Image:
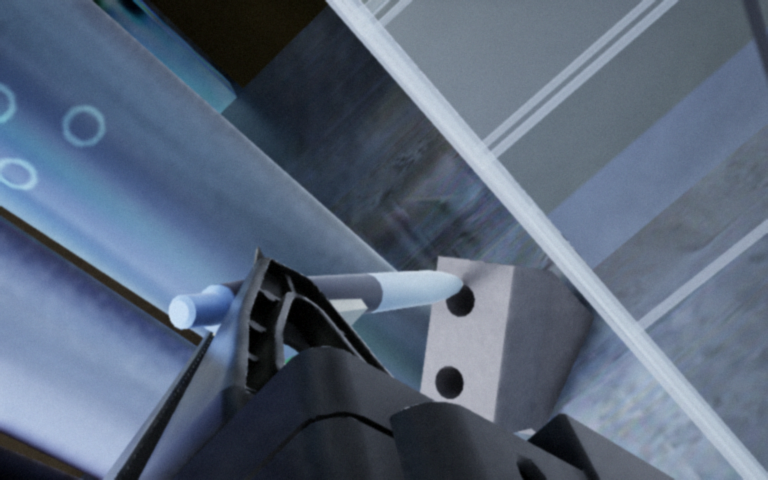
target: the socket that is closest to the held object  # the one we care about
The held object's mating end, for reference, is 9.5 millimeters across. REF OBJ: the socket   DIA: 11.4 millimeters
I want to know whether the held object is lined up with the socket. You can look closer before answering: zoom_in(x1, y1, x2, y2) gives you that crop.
zoom_in(400, 240, 510, 350)
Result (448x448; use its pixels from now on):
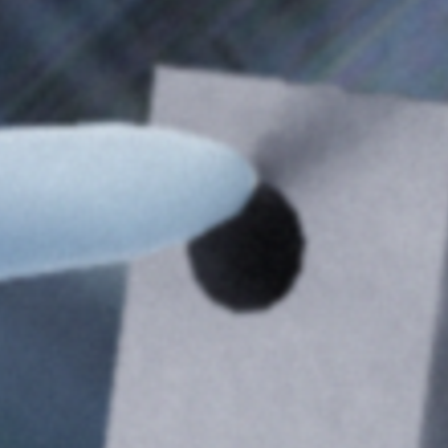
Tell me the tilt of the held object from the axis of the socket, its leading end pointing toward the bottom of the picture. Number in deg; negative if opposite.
-4
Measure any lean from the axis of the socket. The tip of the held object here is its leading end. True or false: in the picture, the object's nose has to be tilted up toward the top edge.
False
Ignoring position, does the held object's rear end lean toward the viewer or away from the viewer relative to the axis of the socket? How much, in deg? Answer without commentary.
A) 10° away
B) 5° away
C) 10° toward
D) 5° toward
C
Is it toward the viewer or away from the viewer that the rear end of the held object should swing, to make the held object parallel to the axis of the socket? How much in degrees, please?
10° away
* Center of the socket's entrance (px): (245, 246)
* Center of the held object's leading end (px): (243, 179)
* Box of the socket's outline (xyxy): [187, 179, 304, 313]
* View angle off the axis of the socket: 30°
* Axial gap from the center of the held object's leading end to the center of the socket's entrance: 1.0 mm
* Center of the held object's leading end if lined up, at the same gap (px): (239, 246)
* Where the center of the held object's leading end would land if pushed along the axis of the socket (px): (248, 179)
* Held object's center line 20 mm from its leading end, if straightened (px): (118, 168)
